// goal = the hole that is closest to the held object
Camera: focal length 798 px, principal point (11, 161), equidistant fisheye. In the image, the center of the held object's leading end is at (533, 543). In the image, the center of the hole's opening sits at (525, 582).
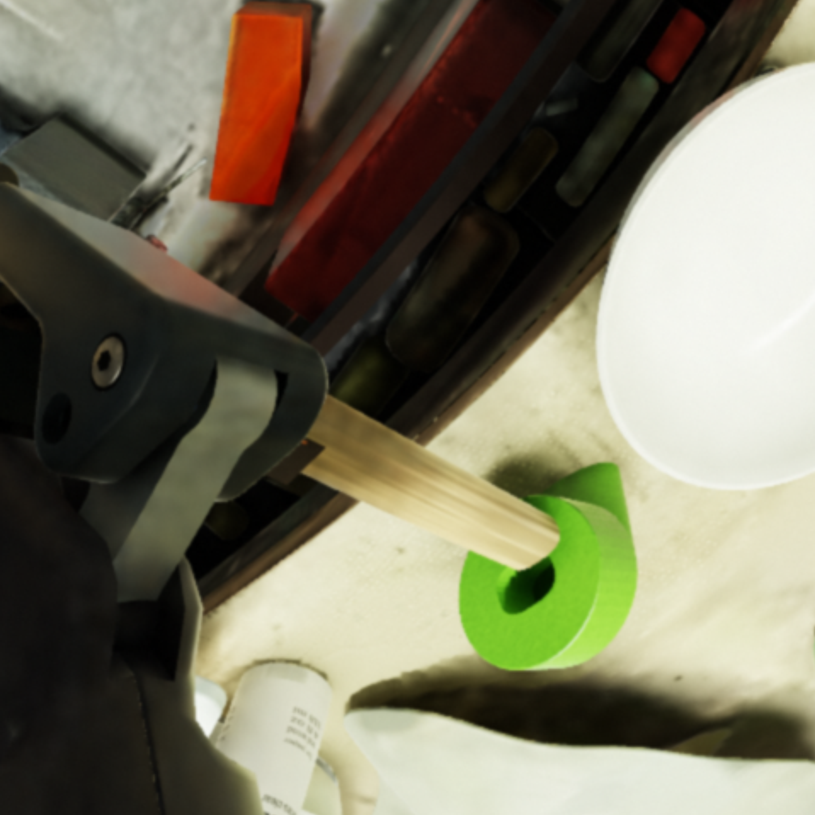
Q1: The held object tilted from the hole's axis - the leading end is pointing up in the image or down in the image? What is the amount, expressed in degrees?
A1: 9° down
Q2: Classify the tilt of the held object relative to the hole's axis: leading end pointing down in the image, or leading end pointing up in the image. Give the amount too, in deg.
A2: 9° down
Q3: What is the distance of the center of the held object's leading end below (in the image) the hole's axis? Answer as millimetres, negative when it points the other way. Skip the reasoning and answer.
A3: -14.0
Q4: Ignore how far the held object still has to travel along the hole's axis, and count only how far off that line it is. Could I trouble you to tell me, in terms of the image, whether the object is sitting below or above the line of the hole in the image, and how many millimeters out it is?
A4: Above, 14.0 mm
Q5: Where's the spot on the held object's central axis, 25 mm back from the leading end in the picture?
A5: (497, 525)
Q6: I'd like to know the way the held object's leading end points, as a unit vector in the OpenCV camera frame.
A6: [0.85, 0.51, 0.15]
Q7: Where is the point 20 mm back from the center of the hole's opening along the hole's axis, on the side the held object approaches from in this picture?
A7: (493, 579)
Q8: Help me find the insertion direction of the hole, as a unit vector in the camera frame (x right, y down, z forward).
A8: [0.91, 0.37, 0.20]
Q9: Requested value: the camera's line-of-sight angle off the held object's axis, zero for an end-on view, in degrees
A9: 35
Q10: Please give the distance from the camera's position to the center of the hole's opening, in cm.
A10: 31.3 cm
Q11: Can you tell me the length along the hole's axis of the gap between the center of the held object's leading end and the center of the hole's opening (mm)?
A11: 5.3
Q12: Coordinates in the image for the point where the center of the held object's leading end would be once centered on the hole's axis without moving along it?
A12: (517, 581)
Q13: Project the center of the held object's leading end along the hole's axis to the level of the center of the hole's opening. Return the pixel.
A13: (541, 544)
